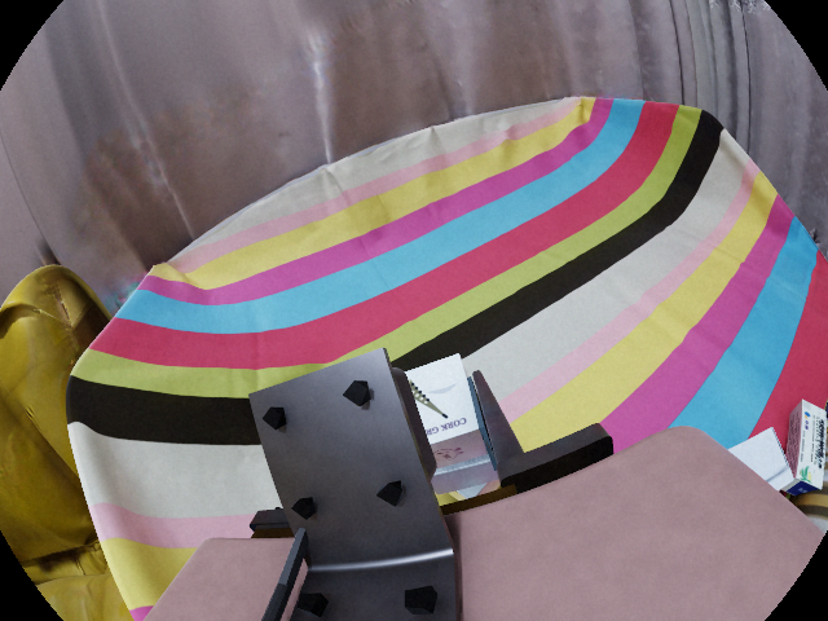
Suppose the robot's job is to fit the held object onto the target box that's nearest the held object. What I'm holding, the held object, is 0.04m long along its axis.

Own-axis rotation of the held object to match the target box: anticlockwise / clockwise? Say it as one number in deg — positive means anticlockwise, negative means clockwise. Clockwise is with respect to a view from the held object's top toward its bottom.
-1
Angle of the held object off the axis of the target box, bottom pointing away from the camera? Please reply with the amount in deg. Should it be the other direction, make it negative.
7
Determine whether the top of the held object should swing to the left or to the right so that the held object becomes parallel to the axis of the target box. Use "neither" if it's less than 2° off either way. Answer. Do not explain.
right
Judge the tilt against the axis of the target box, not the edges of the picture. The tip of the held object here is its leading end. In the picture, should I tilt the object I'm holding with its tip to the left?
Yes
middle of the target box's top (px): [451, 433]
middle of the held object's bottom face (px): [449, 430]
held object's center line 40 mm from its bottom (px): [427, 400]
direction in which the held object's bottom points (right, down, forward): [0.33, 0.63, 0.70]
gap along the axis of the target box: 5.2 mm
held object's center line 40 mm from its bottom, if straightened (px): [432, 388]
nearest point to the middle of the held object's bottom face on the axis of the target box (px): [450, 429]
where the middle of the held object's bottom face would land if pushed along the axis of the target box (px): [451, 434]
